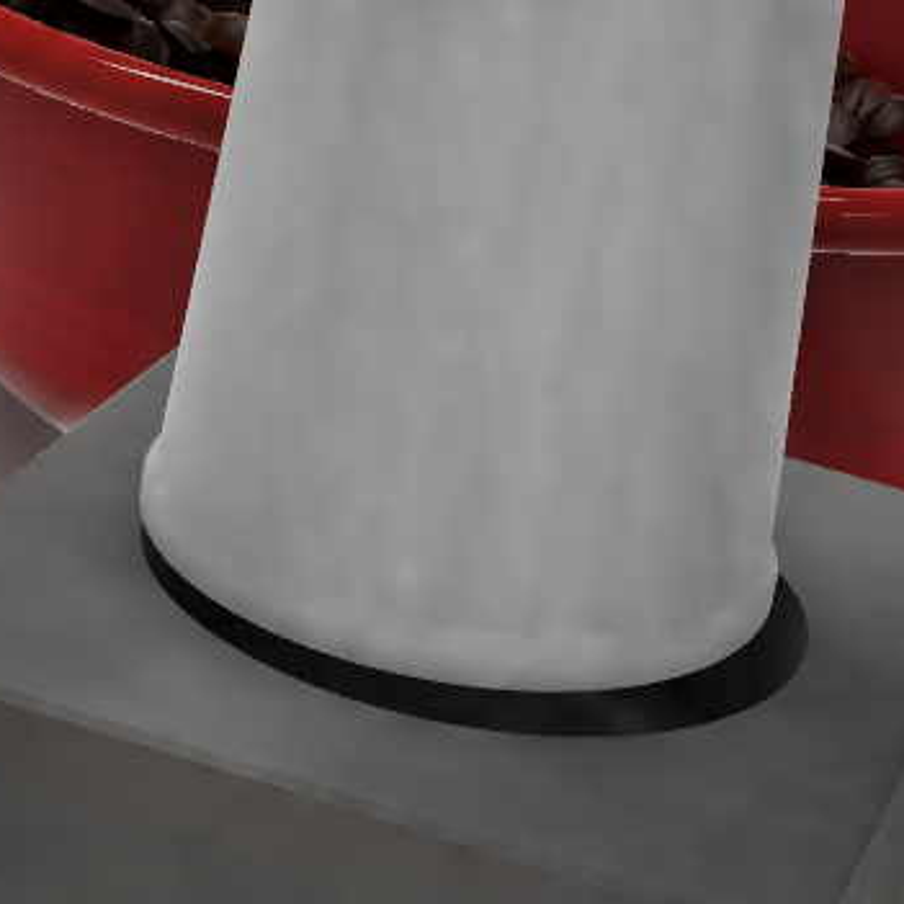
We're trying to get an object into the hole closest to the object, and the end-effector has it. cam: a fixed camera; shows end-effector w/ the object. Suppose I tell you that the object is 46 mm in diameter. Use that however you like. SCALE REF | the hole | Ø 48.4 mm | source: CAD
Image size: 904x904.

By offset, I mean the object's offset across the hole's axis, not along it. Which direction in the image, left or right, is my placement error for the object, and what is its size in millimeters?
Left, 1.8 mm
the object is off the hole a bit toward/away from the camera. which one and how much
away, 2.3 mm
